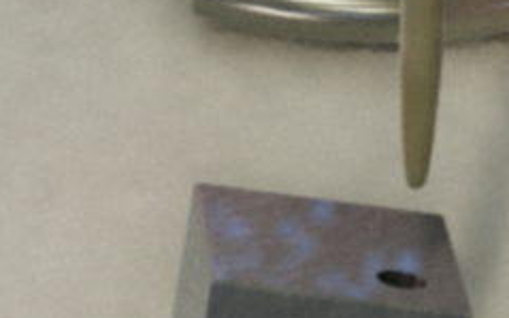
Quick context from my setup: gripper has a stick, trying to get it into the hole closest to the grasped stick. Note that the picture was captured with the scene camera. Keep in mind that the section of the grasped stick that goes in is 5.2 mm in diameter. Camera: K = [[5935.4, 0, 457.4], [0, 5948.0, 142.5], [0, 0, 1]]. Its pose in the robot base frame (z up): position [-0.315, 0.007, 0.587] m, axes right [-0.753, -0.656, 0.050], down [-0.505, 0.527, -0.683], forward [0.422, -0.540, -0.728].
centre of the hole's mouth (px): (401, 279)
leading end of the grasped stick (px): (415, 185)
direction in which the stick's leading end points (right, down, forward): [-0.04, 0.80, 0.59]
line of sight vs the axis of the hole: 72°
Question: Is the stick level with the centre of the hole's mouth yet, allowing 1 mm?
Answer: no
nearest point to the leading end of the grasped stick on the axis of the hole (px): (418, 185)
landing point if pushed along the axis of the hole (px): (398, 280)
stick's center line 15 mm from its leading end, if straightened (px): (436, 69)
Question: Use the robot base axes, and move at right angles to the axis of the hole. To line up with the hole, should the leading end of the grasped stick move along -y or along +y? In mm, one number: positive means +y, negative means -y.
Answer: -0.4
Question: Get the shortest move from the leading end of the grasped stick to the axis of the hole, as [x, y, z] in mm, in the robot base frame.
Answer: [-0.1, -0.4, -0.2]
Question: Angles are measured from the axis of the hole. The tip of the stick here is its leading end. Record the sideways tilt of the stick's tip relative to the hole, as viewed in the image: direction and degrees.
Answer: Right, 6°
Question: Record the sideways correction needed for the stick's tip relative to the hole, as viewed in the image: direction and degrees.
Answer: Left, 6°
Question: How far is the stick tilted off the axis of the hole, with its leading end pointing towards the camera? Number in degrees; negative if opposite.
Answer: -20
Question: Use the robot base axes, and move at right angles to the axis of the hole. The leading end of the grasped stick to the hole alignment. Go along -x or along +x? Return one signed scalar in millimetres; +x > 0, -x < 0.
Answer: -0.1
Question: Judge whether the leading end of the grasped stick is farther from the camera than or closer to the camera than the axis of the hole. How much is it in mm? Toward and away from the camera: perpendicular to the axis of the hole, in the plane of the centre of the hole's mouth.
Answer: 0.3 mm closer
